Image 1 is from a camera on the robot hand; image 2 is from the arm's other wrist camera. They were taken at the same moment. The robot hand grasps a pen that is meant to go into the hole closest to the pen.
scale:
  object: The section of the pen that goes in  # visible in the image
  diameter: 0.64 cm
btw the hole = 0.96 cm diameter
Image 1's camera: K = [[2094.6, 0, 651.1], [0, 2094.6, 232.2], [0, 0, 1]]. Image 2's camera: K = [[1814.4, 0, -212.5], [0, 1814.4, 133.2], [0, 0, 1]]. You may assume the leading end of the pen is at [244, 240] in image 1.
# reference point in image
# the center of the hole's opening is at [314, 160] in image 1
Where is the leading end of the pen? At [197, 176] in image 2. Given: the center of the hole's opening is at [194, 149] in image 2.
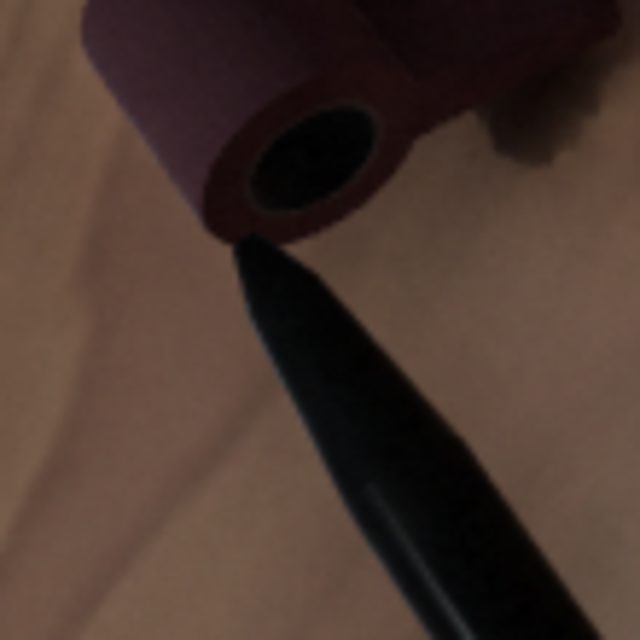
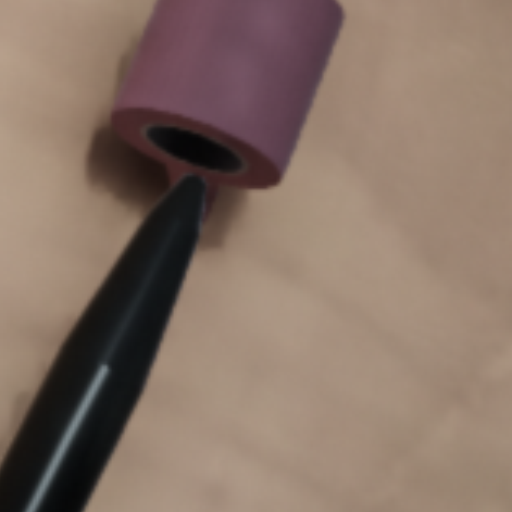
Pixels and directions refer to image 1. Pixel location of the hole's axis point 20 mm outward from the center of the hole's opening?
[472, 373]
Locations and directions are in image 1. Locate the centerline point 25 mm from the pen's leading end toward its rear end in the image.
[454, 545]
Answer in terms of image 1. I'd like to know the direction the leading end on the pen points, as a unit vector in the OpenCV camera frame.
[-0.58, -0.73, 0.37]
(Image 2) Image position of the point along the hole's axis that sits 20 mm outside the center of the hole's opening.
[118, 340]
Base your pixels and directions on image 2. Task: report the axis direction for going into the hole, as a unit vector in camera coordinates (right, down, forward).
[0.40, -0.89, 0.22]
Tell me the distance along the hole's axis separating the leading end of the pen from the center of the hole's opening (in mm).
4.8 mm
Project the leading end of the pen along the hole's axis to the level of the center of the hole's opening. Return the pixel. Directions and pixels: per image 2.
[215, 129]
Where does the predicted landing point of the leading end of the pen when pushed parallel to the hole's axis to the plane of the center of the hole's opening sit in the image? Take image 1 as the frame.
[208, 189]
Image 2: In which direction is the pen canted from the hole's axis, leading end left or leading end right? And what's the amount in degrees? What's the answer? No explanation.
right, 4°
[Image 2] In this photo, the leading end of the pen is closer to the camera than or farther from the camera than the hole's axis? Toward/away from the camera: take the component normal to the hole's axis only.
closer
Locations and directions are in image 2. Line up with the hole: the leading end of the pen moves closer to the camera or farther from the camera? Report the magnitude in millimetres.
farther, 7.9 mm
